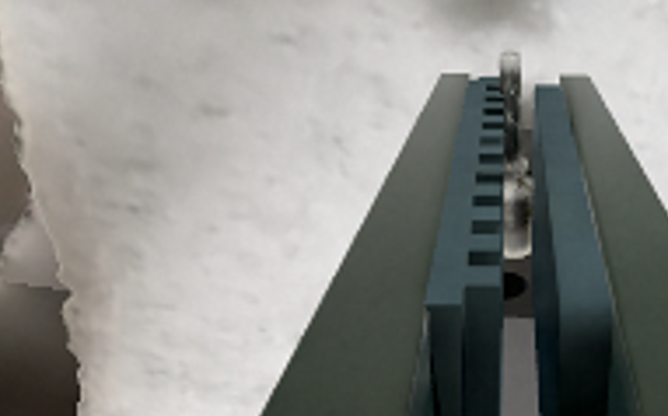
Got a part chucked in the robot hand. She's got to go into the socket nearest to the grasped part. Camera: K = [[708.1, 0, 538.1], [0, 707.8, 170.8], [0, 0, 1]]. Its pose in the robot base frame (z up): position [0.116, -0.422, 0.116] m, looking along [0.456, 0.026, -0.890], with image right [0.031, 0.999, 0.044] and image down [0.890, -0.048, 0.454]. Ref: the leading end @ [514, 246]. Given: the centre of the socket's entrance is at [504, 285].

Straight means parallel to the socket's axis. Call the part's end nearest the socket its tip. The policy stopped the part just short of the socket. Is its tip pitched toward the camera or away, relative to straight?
Its tip is pitched away from the camera.

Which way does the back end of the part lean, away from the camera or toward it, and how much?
Toward the camera, 10 degrees.

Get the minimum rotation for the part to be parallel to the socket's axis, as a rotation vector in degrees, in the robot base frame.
[0, -10, 1]

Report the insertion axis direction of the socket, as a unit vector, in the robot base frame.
[1.00, 0.00, 0.00]

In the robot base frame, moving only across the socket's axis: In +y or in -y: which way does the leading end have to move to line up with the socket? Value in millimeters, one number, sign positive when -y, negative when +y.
2

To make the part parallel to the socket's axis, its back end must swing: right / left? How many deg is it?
Left, 1°

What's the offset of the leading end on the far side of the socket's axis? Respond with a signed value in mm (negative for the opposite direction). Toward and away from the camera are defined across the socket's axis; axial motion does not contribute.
-7

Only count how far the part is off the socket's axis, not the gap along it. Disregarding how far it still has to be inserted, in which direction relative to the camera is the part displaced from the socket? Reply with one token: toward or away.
toward
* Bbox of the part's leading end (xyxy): [491, 231, 536, 262]
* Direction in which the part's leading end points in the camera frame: [0.00, 0.79, 0.61]
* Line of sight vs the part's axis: 46°
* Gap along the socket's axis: 11 mm
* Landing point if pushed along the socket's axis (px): [517, 316]
